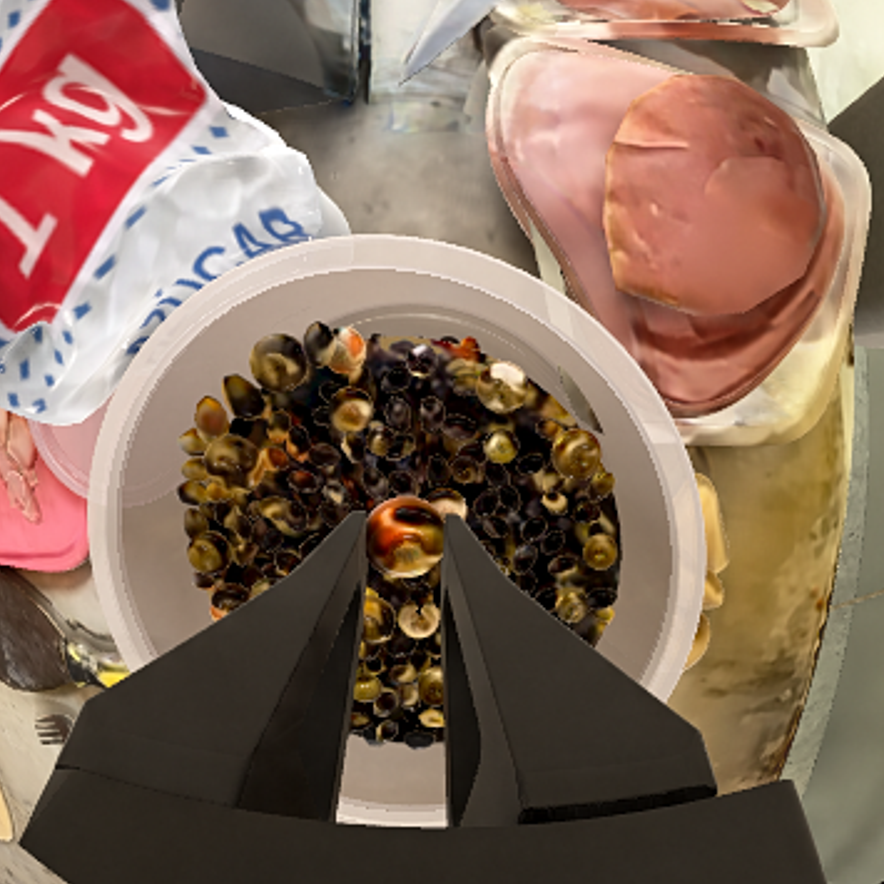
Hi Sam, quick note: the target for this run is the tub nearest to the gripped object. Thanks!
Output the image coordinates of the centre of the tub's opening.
(358, 593)
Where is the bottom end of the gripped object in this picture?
(402, 528)
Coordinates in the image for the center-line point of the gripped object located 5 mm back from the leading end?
(405, 541)
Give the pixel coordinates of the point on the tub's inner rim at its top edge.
(357, 263)
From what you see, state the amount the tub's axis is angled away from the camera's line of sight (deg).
27 degrees
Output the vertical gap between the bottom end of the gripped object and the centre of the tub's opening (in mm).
26.1 mm
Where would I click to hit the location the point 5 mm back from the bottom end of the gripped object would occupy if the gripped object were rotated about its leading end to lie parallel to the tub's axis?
(398, 534)
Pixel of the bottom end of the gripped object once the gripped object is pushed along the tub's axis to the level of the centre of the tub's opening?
(420, 502)
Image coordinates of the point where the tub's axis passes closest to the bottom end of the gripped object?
(331, 632)
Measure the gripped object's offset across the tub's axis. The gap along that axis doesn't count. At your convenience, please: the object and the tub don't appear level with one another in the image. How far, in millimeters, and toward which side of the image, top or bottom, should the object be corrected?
Toward the bottom, 27.3 mm
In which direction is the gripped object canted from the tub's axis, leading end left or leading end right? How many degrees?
left, 15 degrees
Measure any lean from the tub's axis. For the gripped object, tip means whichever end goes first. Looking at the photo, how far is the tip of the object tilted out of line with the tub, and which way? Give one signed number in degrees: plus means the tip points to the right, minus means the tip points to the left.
-15°
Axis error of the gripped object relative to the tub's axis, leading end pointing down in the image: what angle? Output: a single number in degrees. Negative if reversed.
-18
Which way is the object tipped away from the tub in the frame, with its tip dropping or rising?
rising
